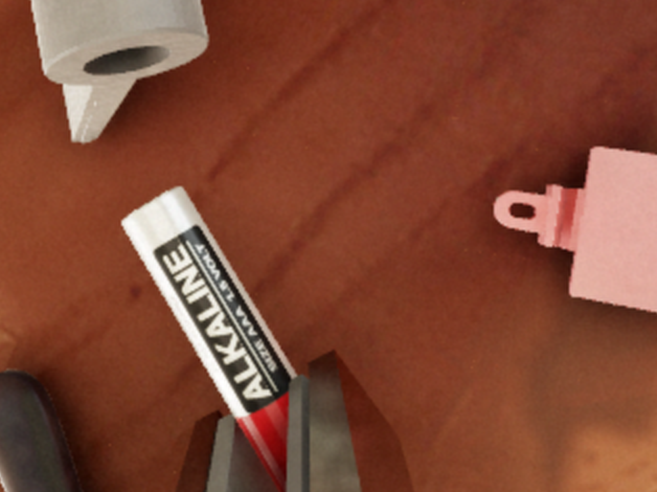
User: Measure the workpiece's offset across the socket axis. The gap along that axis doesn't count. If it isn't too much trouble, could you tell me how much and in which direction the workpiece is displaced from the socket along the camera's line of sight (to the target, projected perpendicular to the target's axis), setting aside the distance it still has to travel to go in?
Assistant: 2.9 mm away from the camera

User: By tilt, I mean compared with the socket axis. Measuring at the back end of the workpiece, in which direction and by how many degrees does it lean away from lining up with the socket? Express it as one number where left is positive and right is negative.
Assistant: -20°

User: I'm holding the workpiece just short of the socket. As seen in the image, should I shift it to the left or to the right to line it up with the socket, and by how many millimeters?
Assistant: To the right, 0.7 mm

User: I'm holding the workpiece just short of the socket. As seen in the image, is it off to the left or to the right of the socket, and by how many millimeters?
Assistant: To the left, 0.7 mm
